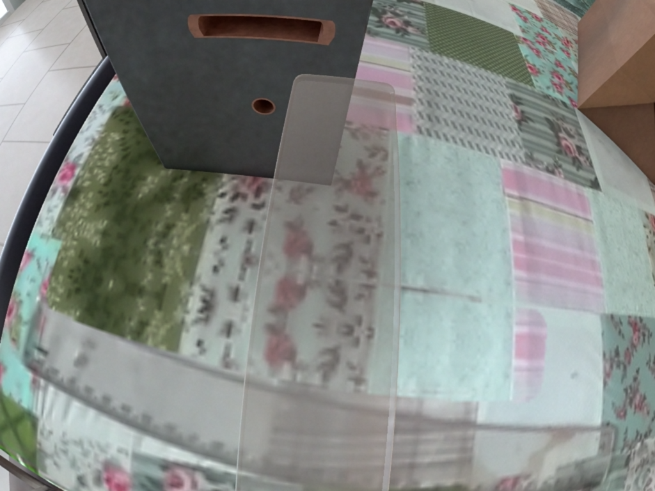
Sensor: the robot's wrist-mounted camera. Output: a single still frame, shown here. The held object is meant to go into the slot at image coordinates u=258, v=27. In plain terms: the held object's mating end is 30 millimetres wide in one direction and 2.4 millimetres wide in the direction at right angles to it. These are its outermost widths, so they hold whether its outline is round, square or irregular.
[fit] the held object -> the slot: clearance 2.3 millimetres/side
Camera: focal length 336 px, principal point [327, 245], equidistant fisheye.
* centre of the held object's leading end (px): [344, 79]
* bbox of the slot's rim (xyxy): [198, 15, 323, 41]
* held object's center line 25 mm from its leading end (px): [340, 143]
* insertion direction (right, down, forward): [0.09, -0.93, 0.35]
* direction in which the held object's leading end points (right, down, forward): [0.08, -0.94, 0.34]
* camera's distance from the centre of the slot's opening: 9.7 cm

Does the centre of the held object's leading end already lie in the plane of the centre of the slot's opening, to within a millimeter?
yes
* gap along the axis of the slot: 0.4 mm
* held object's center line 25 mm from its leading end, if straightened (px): [338, 142]
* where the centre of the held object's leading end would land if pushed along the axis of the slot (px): [345, 78]

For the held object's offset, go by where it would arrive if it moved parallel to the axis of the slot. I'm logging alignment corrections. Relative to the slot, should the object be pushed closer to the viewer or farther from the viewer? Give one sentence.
It should be pushed closer to the viewer.

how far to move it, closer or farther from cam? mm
closer, 12.2 mm

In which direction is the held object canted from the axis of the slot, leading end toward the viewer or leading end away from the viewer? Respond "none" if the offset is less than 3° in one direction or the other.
none

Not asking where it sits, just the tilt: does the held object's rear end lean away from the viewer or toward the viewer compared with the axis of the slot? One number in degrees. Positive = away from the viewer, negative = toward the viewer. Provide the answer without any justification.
1

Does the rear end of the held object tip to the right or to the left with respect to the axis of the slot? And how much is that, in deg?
right, 1°

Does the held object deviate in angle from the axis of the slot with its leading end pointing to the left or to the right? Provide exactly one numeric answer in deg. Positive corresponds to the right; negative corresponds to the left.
-1

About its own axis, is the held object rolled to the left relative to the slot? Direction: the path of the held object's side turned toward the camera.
yes

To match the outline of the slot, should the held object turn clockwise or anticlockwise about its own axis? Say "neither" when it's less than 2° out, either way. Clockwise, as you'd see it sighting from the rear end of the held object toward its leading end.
clockwise
